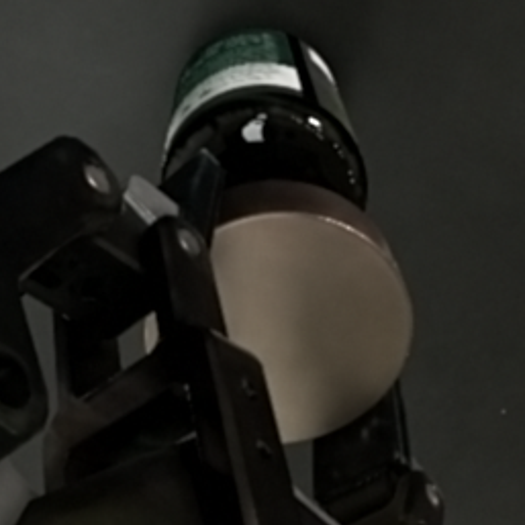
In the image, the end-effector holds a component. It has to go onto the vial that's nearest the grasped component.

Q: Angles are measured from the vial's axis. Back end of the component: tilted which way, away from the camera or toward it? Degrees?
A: Toward the camera, 5°
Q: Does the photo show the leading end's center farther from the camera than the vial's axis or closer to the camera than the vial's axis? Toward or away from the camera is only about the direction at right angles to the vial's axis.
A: Closer
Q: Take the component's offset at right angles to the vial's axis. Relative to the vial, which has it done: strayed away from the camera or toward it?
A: toward
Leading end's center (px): (273, 296)
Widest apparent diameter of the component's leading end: 245 px
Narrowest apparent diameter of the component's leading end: 216 px
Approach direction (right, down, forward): [0.03, -0.53, 0.85]
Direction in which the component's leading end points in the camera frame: [0.03, -0.45, 0.89]
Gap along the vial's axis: 43.7 mm
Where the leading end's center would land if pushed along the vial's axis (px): (265, 204)
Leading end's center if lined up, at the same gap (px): (277, 336)
